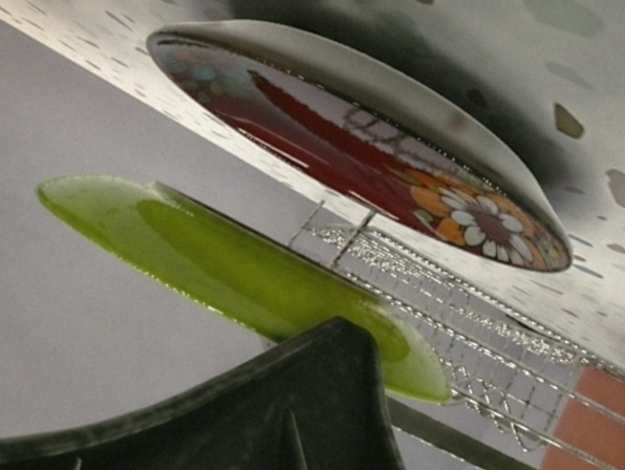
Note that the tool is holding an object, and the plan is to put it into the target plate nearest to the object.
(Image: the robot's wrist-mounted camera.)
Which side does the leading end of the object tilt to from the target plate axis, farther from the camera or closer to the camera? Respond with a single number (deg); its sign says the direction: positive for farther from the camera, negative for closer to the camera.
-1.3

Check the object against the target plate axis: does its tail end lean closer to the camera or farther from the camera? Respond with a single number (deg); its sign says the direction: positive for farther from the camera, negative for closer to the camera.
1.3

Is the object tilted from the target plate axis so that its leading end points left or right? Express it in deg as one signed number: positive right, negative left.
-0.4

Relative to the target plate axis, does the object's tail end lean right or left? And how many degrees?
0.4° right

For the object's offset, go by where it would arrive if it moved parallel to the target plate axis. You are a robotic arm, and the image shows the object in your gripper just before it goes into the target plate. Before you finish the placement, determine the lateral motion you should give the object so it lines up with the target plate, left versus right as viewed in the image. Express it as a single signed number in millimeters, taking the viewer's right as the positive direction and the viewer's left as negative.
+12.0 mm

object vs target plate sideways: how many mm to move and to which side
12.0 mm, right

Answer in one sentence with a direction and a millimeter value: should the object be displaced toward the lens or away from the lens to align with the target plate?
It should be displaced 8.2 mm away from the lens.
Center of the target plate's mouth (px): (353, 169)
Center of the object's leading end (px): (276, 242)
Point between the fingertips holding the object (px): (308, 324)
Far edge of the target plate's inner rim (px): (337, 190)
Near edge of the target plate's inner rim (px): (387, 124)
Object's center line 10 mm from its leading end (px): (263, 268)
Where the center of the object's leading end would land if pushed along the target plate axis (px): (325, 149)
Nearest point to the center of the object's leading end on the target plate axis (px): (306, 258)
